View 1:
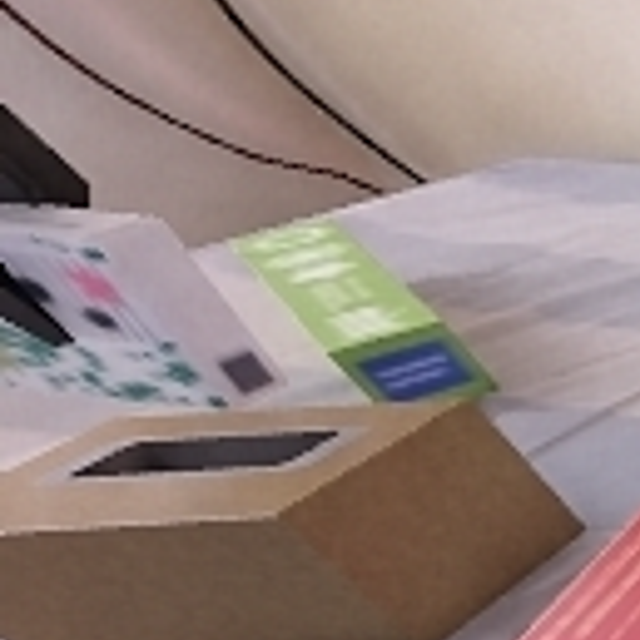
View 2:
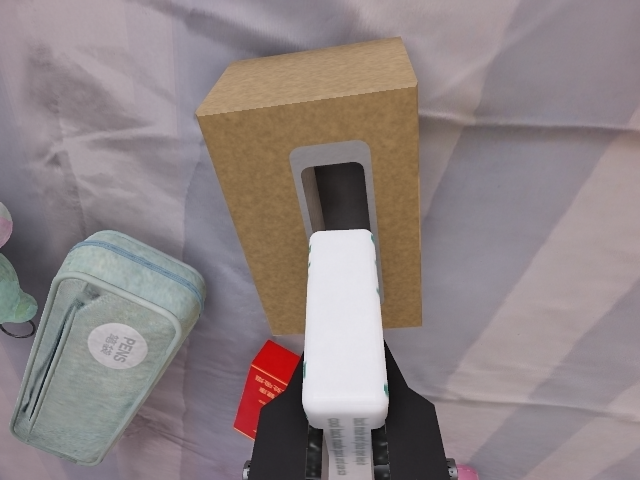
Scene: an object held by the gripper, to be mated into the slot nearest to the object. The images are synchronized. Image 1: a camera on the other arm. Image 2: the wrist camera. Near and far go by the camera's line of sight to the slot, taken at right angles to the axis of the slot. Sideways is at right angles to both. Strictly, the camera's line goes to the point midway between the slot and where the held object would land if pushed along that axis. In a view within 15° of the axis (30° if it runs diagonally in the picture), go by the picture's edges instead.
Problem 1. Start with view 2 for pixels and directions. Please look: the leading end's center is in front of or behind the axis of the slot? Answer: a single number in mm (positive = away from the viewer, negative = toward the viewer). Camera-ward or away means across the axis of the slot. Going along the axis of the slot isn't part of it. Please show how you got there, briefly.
View 2: leading end at x=345, y=287, slot at x=342, y=238
View 1: leading end at x=156, y=389, slot at x=207, y=453
Let g be the gap along the axis, d the offset away from view 2's camera, and s the offset to the right in view 2
s ≈ 1.1 mm
In view 2 it looks 15.9 mm out along the axis: 0.62 g + 0.79 d = 15.9
In view 1 it looks 18.8 mm out along the axis: 0.96 g - 0.26 d + 0.14 s = 18.8
Solving: g = 20.5 mm, d = 4.0 mm
So: 4.0
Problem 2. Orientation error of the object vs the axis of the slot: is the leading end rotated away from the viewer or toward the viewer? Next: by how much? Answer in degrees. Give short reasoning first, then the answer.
If it were straight, the object would be seen about 45° from end-on
It's seen about 54° from end-on
Its back end leans 54 - 45 = 9° away from the viewer, so its leading end points toward the viewer
So: 9° toward
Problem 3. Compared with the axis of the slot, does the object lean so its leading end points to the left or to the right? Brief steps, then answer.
Leading end at x=345, y=287
50 mm back along its center line: x=349, y=451
If it were straight, that would be at x=343, y=438
The difference has a component of 6.2 px to the right
At about 4.17 px/mm, that's 6.2 / 4.17 = 1.5 mm
Its back end leans asin(1.5 / 50) = 2° that way, so its leading end points to the left
So: left
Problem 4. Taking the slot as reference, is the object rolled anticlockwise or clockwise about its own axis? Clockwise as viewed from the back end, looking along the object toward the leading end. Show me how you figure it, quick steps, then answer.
Across its leading end, its midline runs from x=318, y=288 to x=371, y=286
Matched to the slot, that would run from x=319, y=289 to x=371, y=284
So it's rolled about 5° clockwise
So: clockwise
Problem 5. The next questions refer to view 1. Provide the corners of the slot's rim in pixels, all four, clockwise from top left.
x=60, y=479, x=133, y=442, x=346, y=429, x=283, y=465
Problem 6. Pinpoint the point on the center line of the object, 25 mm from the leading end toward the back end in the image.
x=84, y=306
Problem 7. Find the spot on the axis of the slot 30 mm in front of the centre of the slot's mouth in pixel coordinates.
x=105, y=360
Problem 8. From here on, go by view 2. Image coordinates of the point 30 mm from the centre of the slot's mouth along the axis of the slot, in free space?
x=341, y=299
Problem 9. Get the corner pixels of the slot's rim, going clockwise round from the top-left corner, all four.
x=299, y=168, x=363, y=160, x=377, y=294, x=326, y=298
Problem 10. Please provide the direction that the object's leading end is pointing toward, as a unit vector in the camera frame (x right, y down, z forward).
[0.02, -0.73, 0.68]
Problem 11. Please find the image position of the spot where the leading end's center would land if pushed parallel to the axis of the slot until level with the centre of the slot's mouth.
x=345, y=246
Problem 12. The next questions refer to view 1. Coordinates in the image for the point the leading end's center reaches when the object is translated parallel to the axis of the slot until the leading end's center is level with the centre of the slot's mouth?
x=224, y=452
